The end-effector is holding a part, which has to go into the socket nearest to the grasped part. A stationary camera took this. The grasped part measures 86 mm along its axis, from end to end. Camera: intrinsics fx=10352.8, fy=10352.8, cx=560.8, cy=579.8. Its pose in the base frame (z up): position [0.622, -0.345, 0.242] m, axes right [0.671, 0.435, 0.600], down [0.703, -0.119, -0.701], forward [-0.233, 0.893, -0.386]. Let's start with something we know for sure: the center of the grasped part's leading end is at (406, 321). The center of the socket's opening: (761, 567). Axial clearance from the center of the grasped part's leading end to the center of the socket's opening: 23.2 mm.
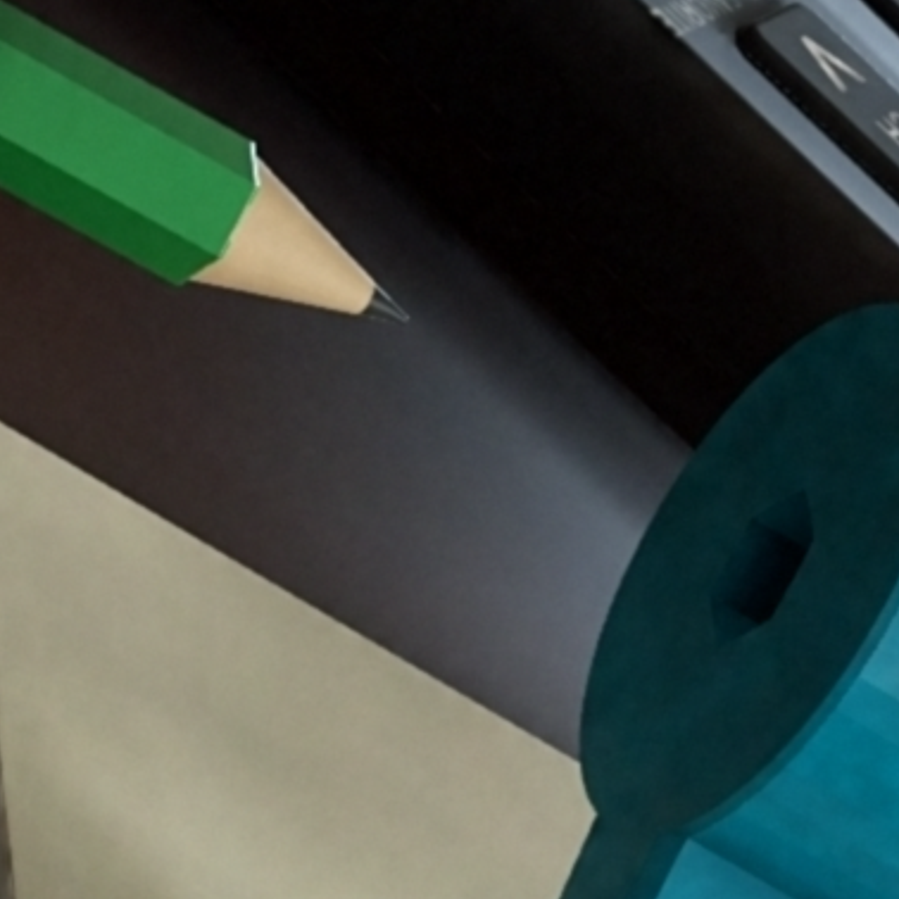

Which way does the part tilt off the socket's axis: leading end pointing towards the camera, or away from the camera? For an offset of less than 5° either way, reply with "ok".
ok
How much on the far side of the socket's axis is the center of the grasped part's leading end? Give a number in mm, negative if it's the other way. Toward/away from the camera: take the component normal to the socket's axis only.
-1
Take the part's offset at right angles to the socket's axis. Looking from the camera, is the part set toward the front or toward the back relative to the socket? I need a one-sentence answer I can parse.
It is set toward the front.
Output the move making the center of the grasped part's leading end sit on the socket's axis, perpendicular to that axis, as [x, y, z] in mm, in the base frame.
[0.0, 0.0, -1.7]
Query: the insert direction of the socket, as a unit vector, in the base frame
[0.77, 0.64, 0.00]
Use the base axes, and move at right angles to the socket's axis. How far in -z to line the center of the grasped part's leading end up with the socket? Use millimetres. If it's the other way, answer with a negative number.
2
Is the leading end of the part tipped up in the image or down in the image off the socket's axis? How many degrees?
Up, 1°
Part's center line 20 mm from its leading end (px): (66, 130)
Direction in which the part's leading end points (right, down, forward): [0.80, 0.45, 0.39]
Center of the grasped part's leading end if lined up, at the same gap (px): (385, 346)
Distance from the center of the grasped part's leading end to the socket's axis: 2 mm
